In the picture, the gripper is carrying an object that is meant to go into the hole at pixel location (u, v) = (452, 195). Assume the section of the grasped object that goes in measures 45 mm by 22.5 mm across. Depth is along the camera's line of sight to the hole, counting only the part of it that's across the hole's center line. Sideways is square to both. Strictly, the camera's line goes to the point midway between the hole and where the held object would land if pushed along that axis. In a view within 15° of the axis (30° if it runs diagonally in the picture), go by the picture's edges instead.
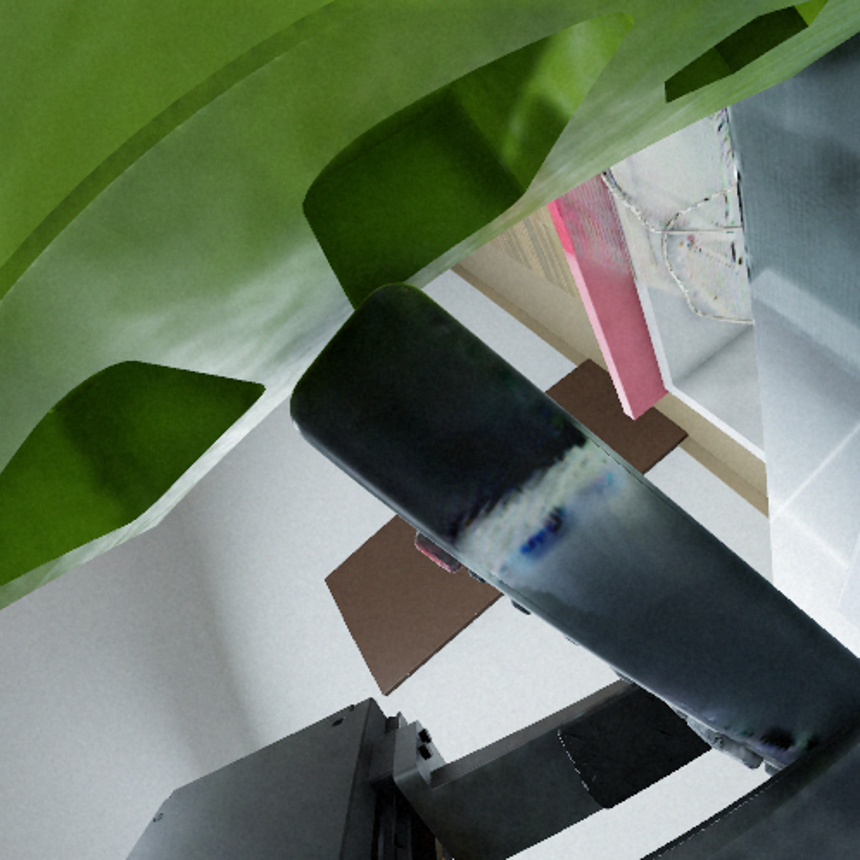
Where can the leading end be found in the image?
(350, 361)
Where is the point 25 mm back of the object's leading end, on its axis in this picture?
(478, 466)
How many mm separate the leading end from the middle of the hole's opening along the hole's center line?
3.1 mm
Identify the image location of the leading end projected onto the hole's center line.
(469, 219)
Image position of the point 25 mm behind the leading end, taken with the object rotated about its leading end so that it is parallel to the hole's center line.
(452, 491)
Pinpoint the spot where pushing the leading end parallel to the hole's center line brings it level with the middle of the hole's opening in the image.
(338, 345)
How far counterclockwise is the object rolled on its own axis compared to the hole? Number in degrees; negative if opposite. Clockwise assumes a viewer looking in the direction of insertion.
-2
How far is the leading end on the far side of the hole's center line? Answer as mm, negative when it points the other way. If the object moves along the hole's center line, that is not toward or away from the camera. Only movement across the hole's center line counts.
31.8
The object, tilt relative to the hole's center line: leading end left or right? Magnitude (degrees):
Left, 13°
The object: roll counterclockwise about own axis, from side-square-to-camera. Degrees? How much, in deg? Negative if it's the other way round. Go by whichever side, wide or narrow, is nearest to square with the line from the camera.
-2
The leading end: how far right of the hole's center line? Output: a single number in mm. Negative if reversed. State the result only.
-20.9
